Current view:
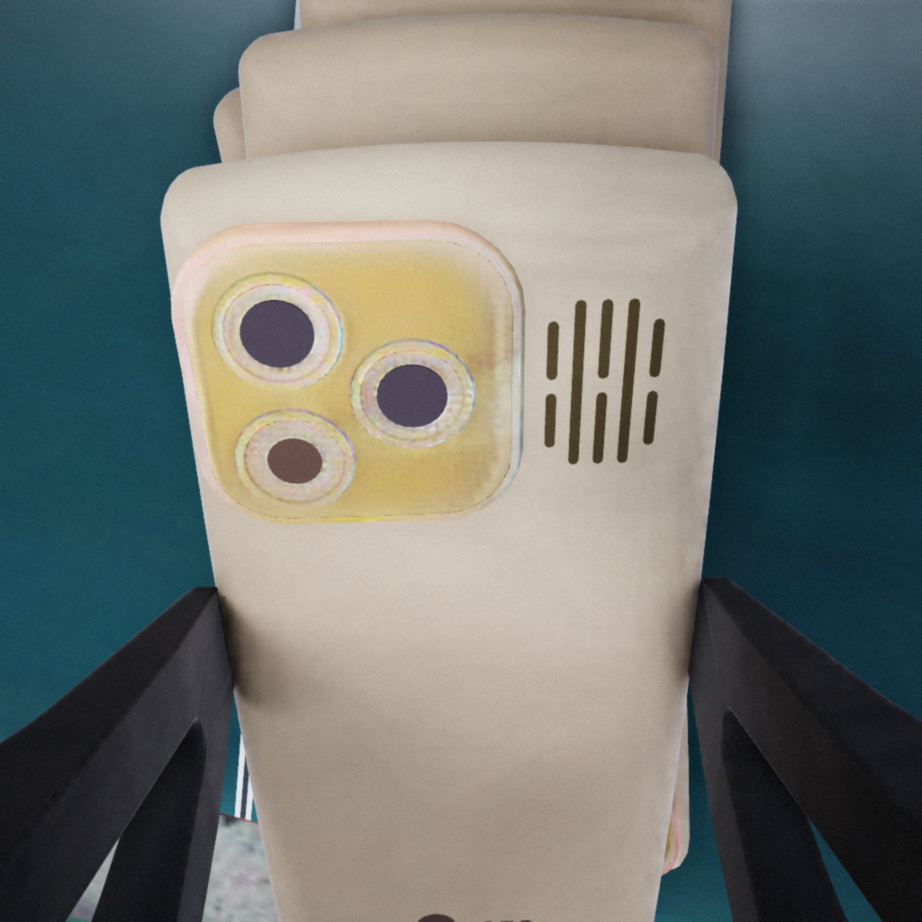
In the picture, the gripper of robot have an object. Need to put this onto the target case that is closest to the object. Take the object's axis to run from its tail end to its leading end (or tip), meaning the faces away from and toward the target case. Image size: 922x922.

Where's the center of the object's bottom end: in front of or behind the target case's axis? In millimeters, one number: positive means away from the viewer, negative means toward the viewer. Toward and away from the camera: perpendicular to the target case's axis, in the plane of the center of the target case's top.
7.8
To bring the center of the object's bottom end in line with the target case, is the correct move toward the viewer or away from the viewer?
Toward
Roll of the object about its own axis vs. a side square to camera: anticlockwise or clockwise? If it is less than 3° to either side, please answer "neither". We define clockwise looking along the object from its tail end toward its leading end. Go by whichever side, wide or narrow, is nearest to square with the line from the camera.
neither
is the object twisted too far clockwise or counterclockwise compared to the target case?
clockwise
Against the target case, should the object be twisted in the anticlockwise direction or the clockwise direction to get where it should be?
anticlockwise
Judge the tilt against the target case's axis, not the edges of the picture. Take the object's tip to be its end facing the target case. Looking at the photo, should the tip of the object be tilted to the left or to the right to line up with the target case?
To the right.
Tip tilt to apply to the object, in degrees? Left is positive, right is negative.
-11°
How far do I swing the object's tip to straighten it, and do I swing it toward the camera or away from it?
5°, away from the camera
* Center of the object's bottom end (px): (461, 692)
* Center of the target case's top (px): (476, 576)
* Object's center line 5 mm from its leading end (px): (462, 722)
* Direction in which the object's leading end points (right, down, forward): [-0.02, -0.55, 0.84]
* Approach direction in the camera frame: [0.14, -0.44, 0.88]
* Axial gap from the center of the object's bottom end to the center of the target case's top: 14.3 mm
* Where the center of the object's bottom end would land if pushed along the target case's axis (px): (476, 625)
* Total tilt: 12°
